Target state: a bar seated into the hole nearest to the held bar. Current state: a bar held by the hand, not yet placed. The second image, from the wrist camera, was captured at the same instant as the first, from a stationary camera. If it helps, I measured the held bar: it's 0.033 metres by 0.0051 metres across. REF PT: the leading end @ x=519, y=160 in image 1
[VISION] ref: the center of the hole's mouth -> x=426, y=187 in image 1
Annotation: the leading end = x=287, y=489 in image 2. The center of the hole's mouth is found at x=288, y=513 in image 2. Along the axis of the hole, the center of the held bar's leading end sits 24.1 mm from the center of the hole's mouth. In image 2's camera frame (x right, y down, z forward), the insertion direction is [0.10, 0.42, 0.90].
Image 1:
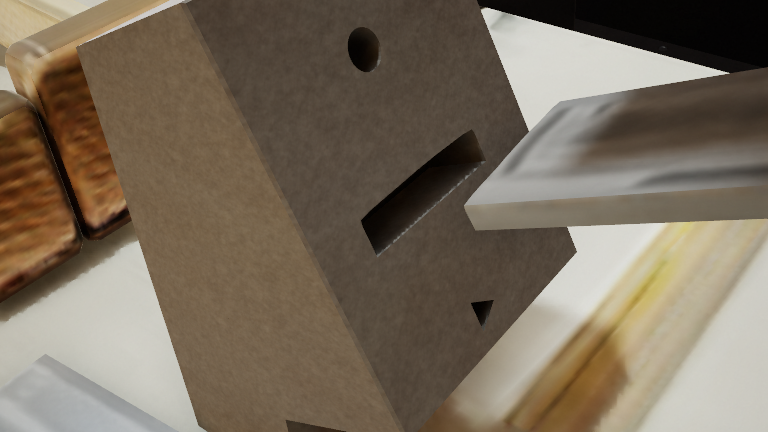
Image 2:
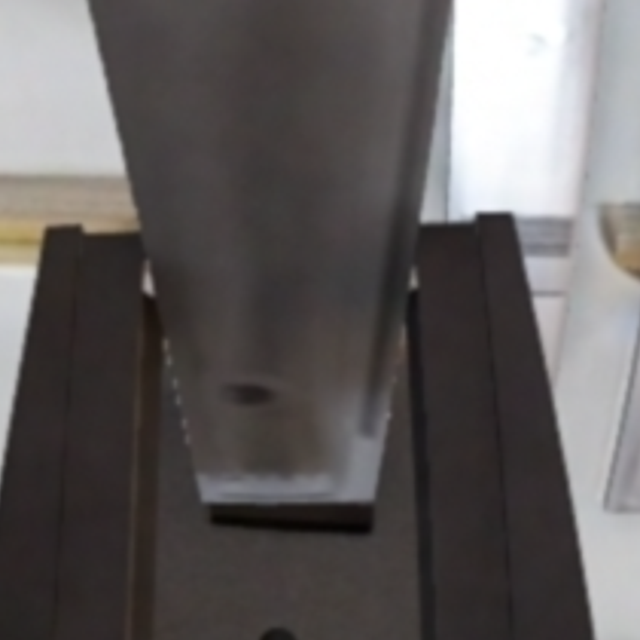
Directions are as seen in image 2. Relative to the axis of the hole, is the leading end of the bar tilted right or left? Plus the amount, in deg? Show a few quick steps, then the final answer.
Leading end at x=287, y=489
50 mm back along its center line: x=284, y=373
If it were straight, that would be at x=283, y=374
The difference has a component of 0.7 px right
At about 6.67 px/mm, that's 0.7 / 6.67 = 0.1 mm
Its back end leans asin(0.1 / 50) = 0° that way
Answer: 0 degrees

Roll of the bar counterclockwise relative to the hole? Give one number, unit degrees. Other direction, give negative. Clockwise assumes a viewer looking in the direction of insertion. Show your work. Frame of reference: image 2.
Across its leading end, its midline runs from x=201, y=490 to x=374, y=488
Matched to the hole, that would run from x=201, y=484 to x=374, y=495
So it's rolled about 5° counterclockwise
Answer: 5

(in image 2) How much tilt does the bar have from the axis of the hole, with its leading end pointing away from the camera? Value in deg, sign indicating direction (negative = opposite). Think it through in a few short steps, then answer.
Leading end at x=287, y=489
50 mm back along its center line: x=284, y=373
If it were straight, that would be at x=283, y=374
The difference has a component of 1.3 px farther from the camera
At about 6.04 px/mm, that's 1.3 / 6.04 = 0.2 mm
Its back end leans asin(0.2 / 50) = 0° that way
Answer: 0

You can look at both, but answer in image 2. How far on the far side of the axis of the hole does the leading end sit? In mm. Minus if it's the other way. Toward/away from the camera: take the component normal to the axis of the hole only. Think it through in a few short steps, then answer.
Image 2: leading end at x=287, y=489, hole at x=288, y=513
Image 1: leading end at x=519, y=160, hole at x=426, y=187
Let g be the gap along the axis, d the offset away from image 2's camera, and s the offset to the right in image 2
s ≈ -0.1 mm
In image 2 it looks 4.5 mm out along the axis: 0.32 g + 0.95 d = 4.5
In image 1 it looks 16.1 mm out along the axis: 0.72 g + 0.37 d - 0.59 s = 16.1
Solving: g = 24.0 mm, d = -3.3 mm
Answer: -3.3
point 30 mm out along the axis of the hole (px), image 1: x=556, y=175
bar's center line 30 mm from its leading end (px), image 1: x=683, y=142
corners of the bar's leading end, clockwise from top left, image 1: x=559, y=98, x=570, y=122, x=475, y=230, x=462, y=204
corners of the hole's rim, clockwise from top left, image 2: x=205, y=489, x=374, y=500, x=373, y=537, x=201, y=526
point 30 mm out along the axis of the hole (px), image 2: x=287, y=461
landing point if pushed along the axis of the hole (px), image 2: x=288, y=529
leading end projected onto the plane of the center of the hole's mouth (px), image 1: x=418, y=172
